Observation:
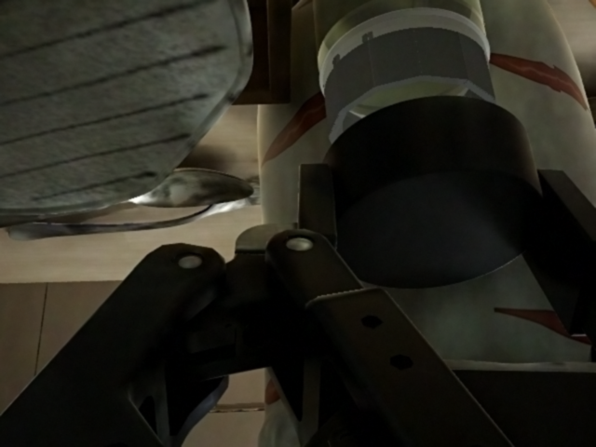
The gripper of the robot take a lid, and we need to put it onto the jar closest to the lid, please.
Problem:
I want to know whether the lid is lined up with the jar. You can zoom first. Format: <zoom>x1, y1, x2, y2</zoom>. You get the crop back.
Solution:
<zoom>240, 0, 570, 330</zoom>
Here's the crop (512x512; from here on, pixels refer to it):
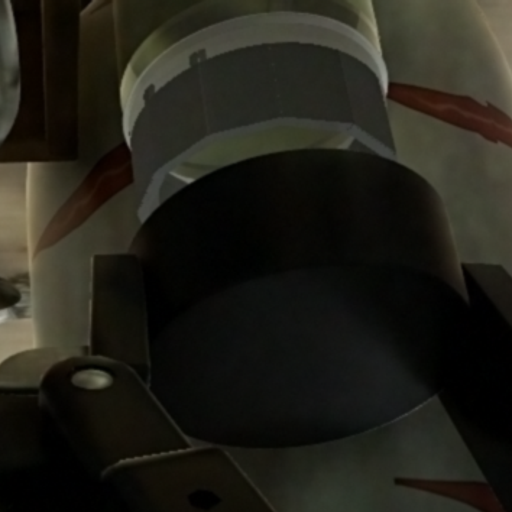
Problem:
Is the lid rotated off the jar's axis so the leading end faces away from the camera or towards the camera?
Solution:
Away
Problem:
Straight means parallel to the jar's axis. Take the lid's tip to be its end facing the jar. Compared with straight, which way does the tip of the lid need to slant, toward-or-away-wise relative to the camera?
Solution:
Toward the camera
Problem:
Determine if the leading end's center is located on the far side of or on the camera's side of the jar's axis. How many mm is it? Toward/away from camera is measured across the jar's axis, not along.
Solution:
7.9 mm to the camera's side
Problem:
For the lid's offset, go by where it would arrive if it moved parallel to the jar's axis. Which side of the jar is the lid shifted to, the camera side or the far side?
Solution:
The camera side, 7.9 mm.
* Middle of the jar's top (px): (269, 204)
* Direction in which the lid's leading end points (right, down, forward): [-0.03, -0.82, 0.57]
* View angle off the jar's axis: 55°
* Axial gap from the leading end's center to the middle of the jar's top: 16.4 mm
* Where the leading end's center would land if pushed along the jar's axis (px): (270, 176)
